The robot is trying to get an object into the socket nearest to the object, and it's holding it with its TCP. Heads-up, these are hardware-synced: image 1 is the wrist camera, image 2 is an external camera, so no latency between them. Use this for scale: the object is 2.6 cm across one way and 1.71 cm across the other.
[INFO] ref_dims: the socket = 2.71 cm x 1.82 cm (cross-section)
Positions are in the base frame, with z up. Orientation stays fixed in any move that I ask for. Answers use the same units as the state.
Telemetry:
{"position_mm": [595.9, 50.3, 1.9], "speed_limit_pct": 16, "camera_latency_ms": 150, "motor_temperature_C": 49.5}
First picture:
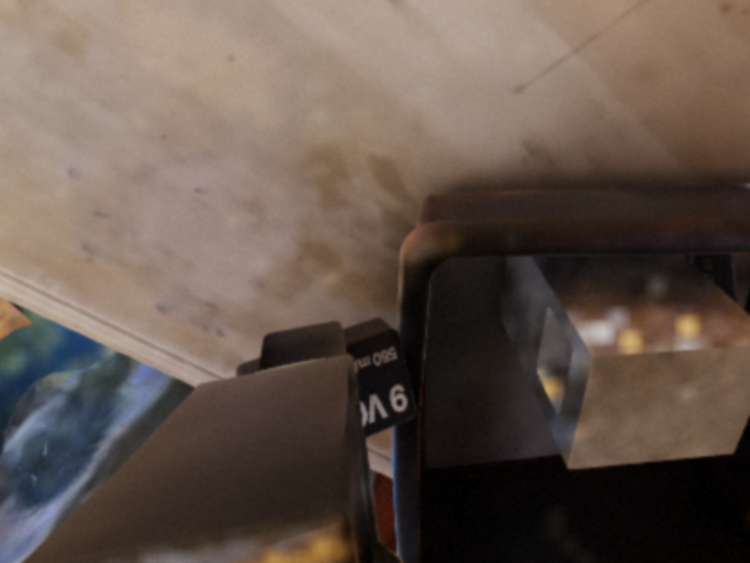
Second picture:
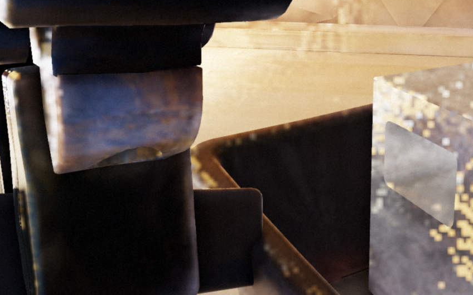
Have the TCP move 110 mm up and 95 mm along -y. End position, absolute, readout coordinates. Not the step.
[595.9, -44.7, 111.9]
